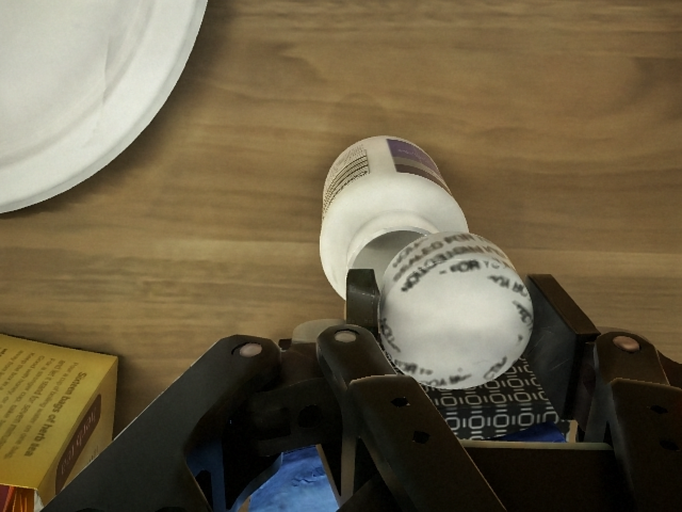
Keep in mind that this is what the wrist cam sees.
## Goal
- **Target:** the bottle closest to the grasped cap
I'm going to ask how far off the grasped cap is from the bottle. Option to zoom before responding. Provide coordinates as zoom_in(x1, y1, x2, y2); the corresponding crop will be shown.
zoom_in(280, 120, 610, 450)
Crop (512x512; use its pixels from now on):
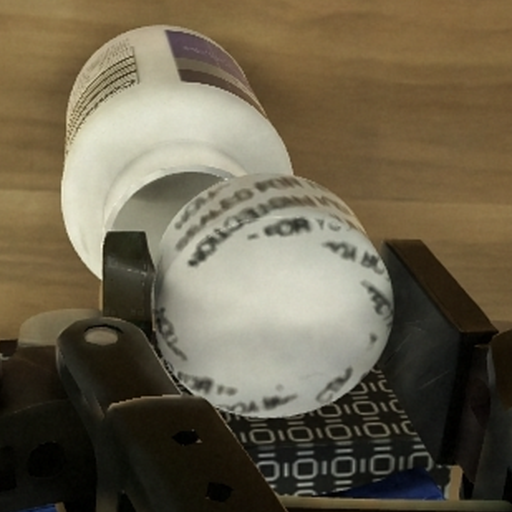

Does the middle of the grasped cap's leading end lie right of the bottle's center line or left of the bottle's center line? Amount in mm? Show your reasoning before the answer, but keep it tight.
Leading end at (261, 269), bottle at (188, 246)
Gap along the axis ≈ 3.0 mm
Pushed straight on, it lands at (258, 262)
Its miss has a component of 62.9 px right
Scale that way ≈ 5.68 px/mm
Offset = 62.9 / 5.68 = 11.1 mm
=> Right, 11.1 mm

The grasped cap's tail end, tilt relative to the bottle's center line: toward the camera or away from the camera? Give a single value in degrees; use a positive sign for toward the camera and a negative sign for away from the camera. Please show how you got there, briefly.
If it were straight, the grasped cap would be seen about 28° from end-on
It's seen about 31° from end-on
Its tail end leans 31 - 28 = 3° away from the camera, so its leading end points toward the camera
=> -3

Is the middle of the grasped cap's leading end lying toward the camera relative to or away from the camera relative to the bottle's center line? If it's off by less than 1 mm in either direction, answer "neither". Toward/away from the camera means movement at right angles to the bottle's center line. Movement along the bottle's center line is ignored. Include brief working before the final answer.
Leading end at (261, 269), bottle at (188, 246)
Gap along the axis ≈ 3.0 mm
Pushed straight on, it lands at (258, 262)
Its miss has a component of 33.8 px away from the camera
Scale that way ≈ 5.06 px/mm
Offset = 33.8 / 5.06 = 6.7 mm
=> Away
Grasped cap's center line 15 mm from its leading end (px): (275, 314)
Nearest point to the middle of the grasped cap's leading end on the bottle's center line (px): (190, 253)
